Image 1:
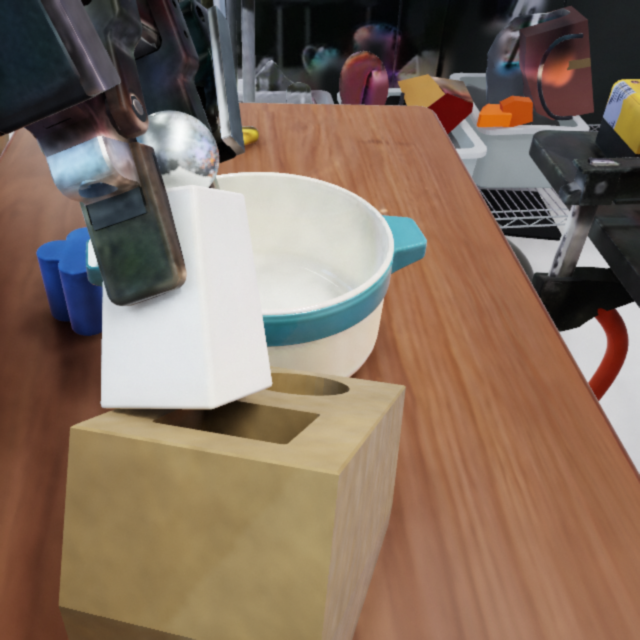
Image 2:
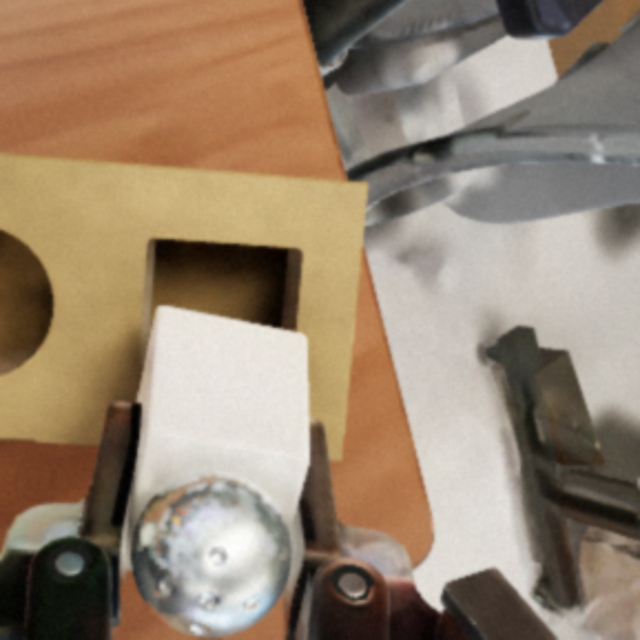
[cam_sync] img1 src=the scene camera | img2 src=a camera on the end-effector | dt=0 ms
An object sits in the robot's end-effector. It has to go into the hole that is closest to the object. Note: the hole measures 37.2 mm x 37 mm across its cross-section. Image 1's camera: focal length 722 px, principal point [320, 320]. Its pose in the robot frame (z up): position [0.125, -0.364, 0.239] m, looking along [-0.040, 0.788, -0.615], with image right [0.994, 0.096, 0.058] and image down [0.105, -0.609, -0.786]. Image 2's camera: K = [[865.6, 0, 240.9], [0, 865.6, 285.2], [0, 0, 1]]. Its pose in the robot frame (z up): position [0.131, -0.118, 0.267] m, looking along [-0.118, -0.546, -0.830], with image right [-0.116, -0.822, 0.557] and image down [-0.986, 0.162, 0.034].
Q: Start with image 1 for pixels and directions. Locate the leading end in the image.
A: [190, 397]

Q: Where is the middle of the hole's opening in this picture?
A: [241, 417]

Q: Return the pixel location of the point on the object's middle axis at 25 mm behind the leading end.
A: [183, 309]

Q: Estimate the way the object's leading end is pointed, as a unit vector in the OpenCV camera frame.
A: [0.07, 1.00, 0.06]

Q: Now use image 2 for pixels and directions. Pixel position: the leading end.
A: [216, 387]

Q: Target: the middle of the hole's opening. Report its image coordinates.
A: [219, 320]

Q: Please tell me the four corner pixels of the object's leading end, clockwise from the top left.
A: [157, 301], [307, 333], [272, 468], [128, 440]

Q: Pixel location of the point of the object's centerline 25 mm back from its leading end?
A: [215, 435]

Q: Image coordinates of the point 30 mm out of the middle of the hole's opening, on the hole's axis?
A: [221, 343]

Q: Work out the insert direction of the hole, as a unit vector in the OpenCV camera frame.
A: [-0.04, -0.11, 0.99]

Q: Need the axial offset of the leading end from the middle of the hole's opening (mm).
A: 3.5

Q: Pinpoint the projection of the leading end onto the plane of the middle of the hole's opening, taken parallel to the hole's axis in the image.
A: [216, 384]

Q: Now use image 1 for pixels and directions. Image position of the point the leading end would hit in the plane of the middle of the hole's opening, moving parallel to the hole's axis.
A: [189, 409]

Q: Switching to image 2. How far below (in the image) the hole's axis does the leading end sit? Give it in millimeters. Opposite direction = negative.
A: +15.5

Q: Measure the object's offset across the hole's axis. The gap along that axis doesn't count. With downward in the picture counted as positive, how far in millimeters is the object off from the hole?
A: +15.5 mm

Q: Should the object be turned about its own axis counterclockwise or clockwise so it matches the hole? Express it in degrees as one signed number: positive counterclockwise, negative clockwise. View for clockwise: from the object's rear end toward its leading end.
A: +8

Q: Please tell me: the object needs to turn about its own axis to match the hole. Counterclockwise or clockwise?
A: Counterclockwise

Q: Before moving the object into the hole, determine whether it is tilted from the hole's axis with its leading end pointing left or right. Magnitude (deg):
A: 1° right

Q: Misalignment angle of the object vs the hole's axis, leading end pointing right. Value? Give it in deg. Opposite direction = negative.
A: +1

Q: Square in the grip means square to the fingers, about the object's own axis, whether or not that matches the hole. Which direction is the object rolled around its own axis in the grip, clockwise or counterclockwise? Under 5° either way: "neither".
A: Clockwise

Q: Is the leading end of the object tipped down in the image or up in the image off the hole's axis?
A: Up

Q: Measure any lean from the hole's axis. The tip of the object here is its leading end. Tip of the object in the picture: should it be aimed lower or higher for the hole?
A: lower

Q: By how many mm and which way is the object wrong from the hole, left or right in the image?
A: 0.8 mm left

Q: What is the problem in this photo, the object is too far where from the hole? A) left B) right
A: A

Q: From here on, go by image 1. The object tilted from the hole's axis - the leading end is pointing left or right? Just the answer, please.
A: Right

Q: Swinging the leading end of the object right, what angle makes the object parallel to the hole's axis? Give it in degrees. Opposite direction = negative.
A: -9

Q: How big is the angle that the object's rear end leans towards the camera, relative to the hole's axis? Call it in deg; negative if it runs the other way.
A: -4
